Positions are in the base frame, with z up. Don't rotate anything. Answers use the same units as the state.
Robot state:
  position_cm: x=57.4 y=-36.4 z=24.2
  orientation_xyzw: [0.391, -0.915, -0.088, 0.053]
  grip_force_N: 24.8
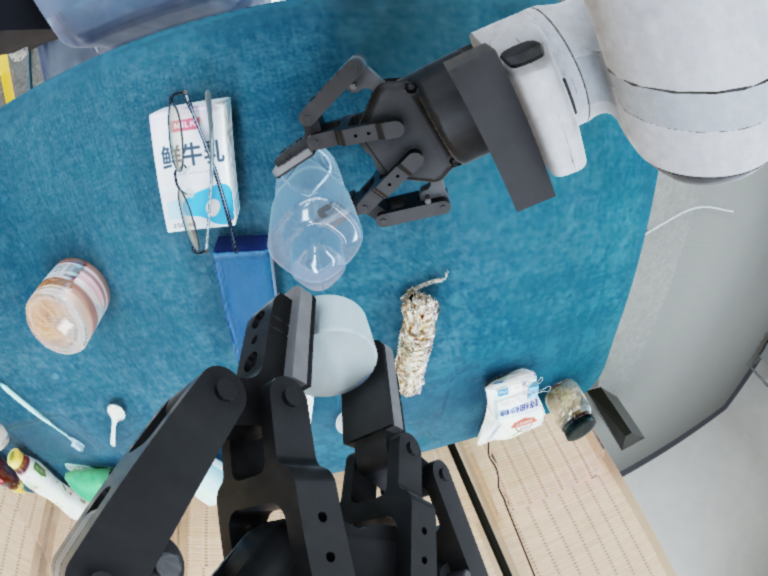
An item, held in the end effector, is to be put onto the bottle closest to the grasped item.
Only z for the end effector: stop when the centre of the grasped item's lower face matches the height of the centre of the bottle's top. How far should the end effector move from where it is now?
x=0.0 y=0.0 z=-5.8

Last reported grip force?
24.8 N
